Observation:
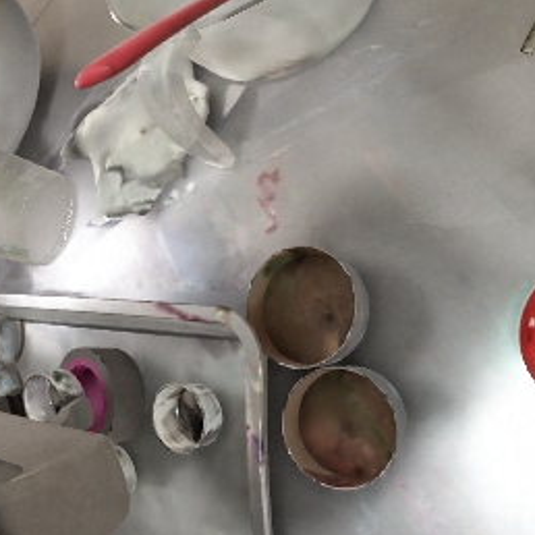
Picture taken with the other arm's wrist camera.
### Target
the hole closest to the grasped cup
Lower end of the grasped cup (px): (67, 398)
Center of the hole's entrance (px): (82, 397)
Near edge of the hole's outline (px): (102, 395)
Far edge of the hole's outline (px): (64, 399)
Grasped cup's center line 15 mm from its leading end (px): (52, 405)
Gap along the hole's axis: 14 mm
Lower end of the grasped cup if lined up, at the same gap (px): (67, 399)
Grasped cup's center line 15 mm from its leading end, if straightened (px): (51, 400)
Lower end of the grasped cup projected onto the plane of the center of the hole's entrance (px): (82, 397)
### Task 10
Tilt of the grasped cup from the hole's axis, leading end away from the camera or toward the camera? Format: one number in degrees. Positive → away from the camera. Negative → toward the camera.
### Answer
2
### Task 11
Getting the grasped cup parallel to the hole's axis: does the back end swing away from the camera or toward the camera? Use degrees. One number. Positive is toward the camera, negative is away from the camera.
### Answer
-2
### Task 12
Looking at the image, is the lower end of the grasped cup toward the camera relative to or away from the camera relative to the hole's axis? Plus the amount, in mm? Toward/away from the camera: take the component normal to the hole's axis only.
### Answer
Can't tell exactly from this view: probably between 2 mm toward and 8 mm away. A closer look or another angle would help.
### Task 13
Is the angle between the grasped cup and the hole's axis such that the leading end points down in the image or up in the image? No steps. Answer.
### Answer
Up
